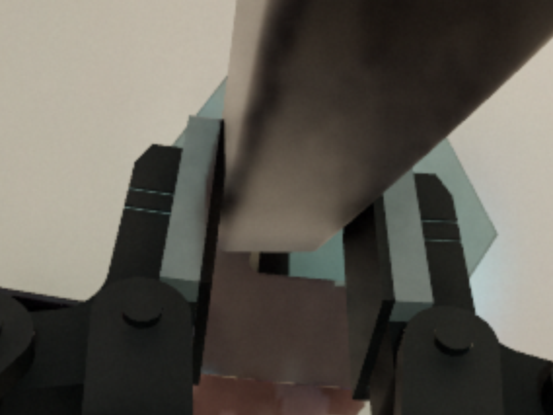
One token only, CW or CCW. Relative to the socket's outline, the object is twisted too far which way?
CCW
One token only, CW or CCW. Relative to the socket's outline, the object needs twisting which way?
CW
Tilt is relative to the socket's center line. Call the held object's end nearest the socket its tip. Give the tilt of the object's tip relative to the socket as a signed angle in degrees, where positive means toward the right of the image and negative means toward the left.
-6°
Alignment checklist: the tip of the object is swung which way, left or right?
left
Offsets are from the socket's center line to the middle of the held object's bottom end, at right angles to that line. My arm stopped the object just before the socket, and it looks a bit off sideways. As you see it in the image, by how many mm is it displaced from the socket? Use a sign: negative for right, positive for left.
+8.9 mm
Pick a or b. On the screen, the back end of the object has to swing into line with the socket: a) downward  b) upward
b
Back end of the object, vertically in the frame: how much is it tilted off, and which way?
2°, down
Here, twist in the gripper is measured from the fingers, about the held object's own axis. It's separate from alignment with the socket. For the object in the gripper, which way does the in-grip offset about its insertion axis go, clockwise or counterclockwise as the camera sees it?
counterclockwise
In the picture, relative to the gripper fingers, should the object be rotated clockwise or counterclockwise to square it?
It should be rotated clockwise.
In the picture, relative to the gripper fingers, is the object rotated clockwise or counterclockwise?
It's rotated counterclockwise.
